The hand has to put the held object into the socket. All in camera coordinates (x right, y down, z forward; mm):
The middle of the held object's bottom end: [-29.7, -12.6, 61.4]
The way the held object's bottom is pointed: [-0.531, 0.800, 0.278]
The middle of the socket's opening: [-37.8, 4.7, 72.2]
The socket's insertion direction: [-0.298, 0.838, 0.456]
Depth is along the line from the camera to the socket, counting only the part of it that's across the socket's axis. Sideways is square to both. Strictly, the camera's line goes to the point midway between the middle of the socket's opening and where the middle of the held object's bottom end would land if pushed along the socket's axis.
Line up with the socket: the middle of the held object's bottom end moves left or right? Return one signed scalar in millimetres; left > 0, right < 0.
1
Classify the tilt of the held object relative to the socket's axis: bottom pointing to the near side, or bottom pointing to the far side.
near side
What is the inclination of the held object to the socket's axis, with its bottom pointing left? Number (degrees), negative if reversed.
17
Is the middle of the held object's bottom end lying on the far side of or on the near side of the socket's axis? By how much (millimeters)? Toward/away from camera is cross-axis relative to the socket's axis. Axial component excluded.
2 mm to the near side
